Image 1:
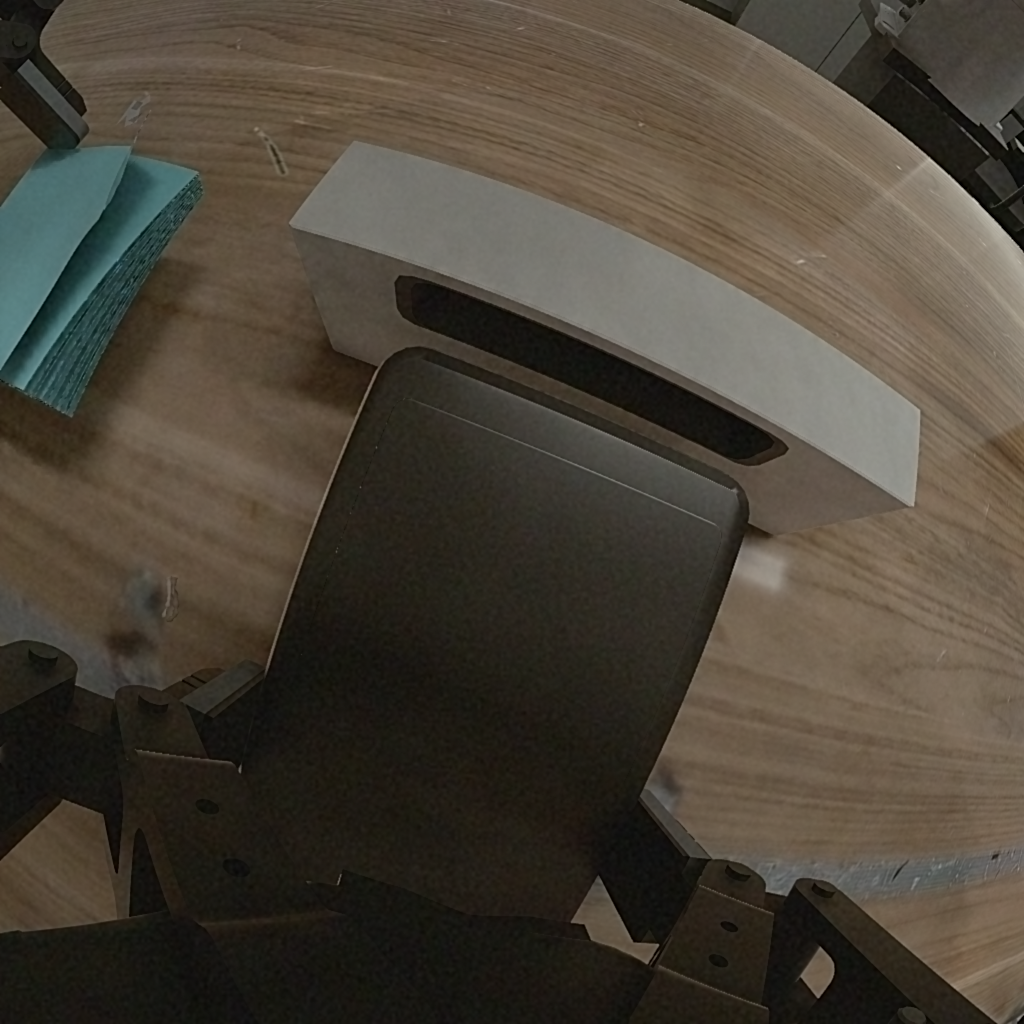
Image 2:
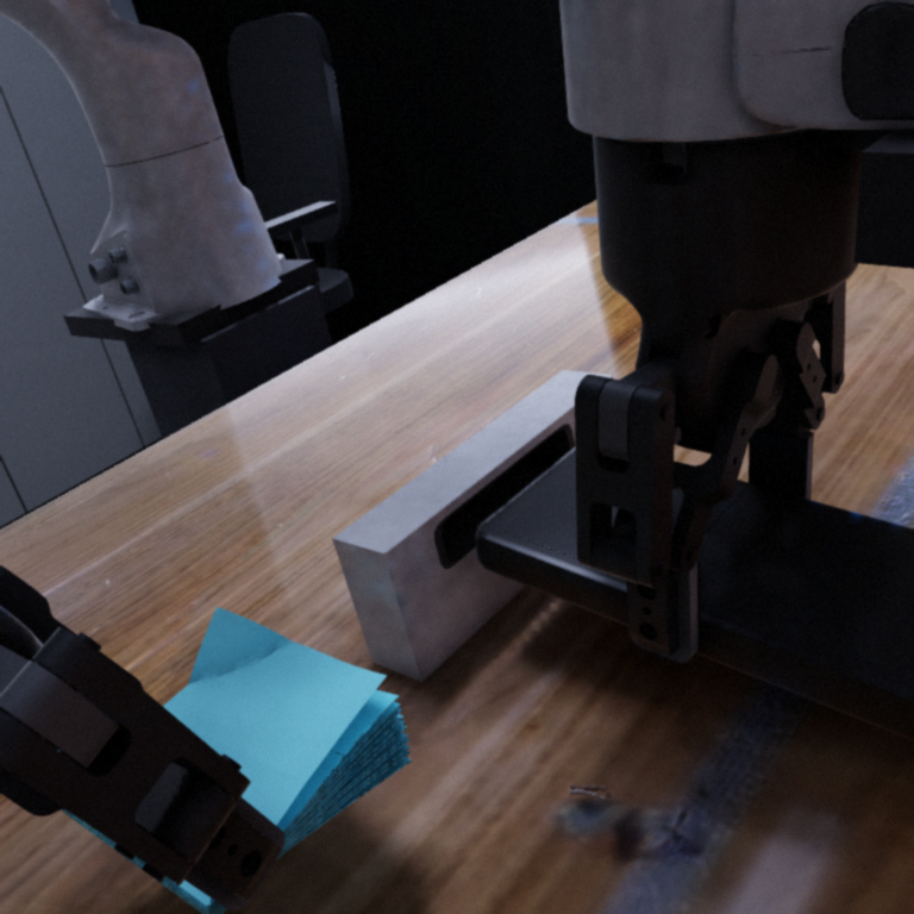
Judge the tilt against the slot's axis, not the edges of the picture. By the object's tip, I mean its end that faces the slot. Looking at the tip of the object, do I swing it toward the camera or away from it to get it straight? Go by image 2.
Away
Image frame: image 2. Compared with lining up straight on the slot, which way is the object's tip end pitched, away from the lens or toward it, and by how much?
Toward the lens, 5°
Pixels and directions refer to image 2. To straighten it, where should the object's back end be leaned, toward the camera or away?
It should be leaned toward the camera.
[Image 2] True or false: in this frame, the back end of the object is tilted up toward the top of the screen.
False
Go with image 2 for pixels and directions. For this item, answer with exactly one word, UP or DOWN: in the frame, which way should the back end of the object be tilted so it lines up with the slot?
UP
